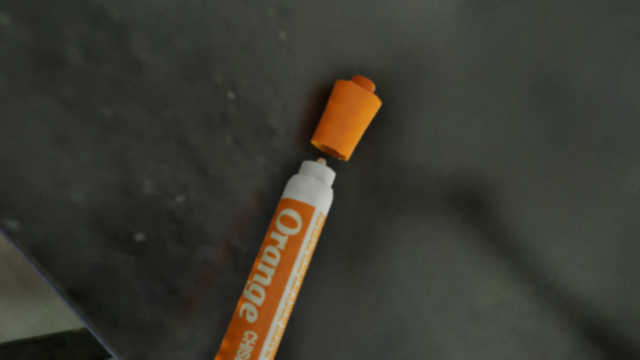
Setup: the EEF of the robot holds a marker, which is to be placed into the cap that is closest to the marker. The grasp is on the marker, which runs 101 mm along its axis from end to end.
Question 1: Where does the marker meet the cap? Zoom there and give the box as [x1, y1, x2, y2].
[220, 120, 390, 290]
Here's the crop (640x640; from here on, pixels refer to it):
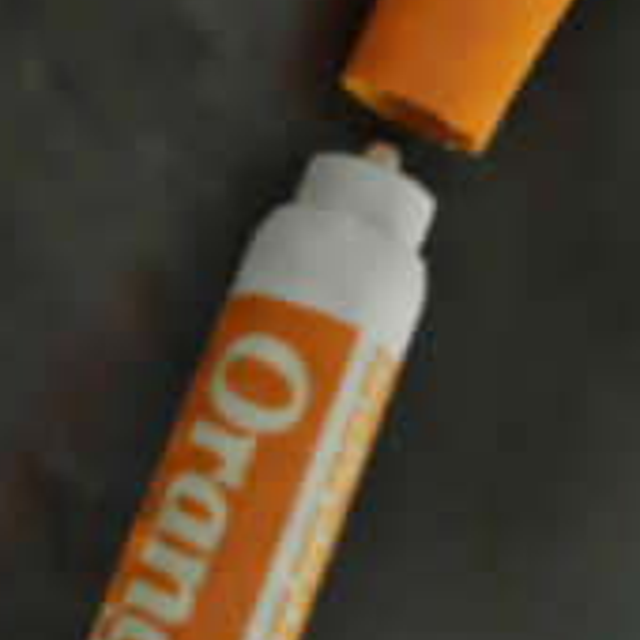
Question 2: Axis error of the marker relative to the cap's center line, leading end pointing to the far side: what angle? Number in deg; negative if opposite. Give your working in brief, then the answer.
If it were straight, the marker would be seen about 82° from end-on
It's seen about 69° from end-on
Its rear end leans 82 - 69 = 13° to the near side, so its leading end points to the far side
=> 13
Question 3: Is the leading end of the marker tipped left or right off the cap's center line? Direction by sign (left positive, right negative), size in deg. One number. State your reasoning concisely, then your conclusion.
Leading end at (386, 146)
30 mm back along its center line: (273, 438)
If it were straight, that would be at (241, 431)
The difference has a component of 31.5 px right
At about 10.97 px/mm, that's 31.5 / 10.97 = 2.9 mm
Its rear end leans asin(2.9 / 30) = 6° that way, so its leading end points left
=> 6
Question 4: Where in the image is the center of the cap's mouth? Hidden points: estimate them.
(411, 115)
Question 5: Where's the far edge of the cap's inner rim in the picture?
(406, 125)
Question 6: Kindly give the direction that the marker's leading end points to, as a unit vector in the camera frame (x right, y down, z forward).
[0.34, -0.89, 0.31]
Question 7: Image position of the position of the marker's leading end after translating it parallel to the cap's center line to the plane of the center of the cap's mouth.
(405, 111)
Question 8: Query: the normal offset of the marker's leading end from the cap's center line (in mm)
0.9
